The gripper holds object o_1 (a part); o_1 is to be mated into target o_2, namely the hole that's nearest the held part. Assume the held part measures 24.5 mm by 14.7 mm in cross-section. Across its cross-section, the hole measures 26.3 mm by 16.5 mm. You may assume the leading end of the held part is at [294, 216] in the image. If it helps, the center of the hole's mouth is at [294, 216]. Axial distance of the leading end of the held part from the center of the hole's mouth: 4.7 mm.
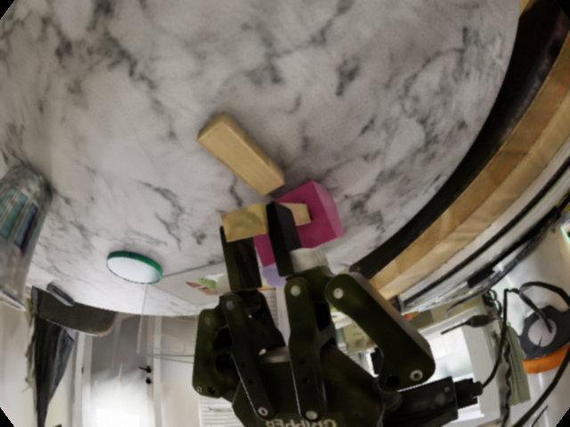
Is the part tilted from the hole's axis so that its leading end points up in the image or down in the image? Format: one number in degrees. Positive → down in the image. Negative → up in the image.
-2.9
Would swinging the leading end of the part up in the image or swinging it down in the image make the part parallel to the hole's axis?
Down
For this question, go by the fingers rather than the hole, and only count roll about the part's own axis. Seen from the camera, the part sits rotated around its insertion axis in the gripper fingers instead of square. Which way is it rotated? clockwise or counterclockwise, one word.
clockwise
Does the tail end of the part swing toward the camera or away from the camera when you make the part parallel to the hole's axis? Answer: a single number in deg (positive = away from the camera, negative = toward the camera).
1.4
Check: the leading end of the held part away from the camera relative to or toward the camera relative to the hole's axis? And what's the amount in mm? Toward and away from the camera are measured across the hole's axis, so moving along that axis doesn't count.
1.6 mm toward
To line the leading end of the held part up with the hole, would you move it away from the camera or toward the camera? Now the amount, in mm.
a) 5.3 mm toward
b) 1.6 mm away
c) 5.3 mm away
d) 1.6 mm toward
b
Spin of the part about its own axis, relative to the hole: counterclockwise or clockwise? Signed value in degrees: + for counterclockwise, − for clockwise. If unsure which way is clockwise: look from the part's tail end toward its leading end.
-9.7
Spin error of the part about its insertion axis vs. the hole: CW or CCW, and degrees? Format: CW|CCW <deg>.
CW 9.7
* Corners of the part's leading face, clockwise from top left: [278, 211], [306, 203], [311, 222], [282, 229]
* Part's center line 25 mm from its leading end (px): [281, 218]
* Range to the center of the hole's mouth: 18.9 cm
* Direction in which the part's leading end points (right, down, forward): [0.38, -0.03, 0.92]
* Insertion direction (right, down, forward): [0.40, 0.02, 0.91]
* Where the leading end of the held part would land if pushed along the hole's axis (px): [296, 216]
